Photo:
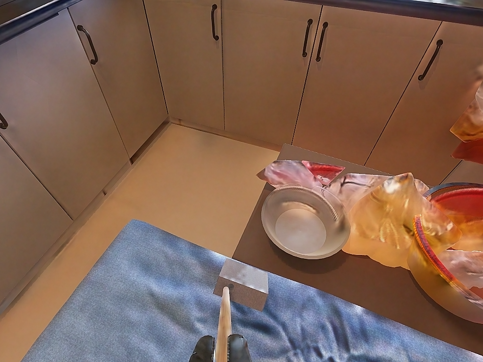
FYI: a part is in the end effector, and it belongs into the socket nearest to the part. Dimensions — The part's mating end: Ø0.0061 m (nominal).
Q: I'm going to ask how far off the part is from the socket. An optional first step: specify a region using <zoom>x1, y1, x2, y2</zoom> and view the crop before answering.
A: <zoom>160, 250, 260, 350</zoom>
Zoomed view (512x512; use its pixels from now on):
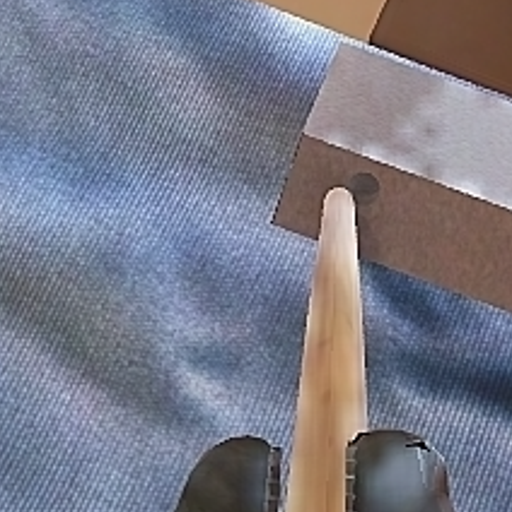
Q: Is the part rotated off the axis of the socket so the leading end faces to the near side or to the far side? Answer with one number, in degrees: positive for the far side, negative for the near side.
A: 15.9
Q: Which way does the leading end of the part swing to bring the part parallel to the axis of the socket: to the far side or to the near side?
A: Near side
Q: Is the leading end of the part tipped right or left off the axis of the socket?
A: Left
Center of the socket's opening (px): [363, 188]
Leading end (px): [338, 201]
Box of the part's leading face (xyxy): [324, 186, 353, 217]
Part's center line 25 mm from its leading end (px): [338, 223]
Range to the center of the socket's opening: 31.4 cm
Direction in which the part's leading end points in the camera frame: [-0.05, 0.22, 0.98]
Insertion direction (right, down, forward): [0.07, -0.03, 1.00]
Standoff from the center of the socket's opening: 7.0 mm
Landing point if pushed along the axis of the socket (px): [343, 187]
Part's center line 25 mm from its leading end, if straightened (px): [321, 259]
